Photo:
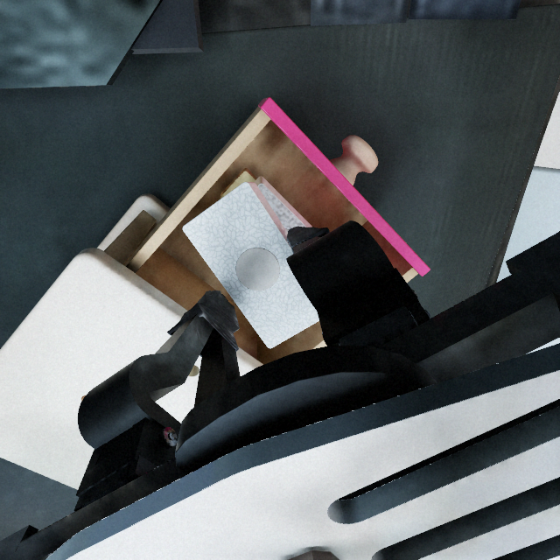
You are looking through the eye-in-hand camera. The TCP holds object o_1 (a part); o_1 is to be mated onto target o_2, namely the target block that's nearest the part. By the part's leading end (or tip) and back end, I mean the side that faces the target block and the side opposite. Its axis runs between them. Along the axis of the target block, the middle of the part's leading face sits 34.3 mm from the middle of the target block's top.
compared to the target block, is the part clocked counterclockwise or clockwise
clockwise
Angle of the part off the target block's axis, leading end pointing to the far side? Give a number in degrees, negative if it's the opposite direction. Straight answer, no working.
13
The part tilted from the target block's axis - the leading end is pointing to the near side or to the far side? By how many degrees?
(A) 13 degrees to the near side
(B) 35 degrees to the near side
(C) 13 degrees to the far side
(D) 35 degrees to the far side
C
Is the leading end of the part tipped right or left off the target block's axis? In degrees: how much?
Right, 7 degrees
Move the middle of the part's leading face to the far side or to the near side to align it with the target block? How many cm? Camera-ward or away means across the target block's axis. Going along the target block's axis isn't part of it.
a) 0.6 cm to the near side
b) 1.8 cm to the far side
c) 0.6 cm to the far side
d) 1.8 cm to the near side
c
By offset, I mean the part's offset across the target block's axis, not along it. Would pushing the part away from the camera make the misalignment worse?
No
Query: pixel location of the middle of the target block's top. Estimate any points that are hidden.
[282, 245]
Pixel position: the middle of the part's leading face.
[263, 261]
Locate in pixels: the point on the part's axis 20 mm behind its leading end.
[258, 270]
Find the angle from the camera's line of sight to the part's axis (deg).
14 degrees
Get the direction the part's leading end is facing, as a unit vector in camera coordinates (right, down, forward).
[0.08, -0.26, 0.96]
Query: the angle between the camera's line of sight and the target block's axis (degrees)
22 degrees
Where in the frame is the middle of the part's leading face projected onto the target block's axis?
[286, 269]
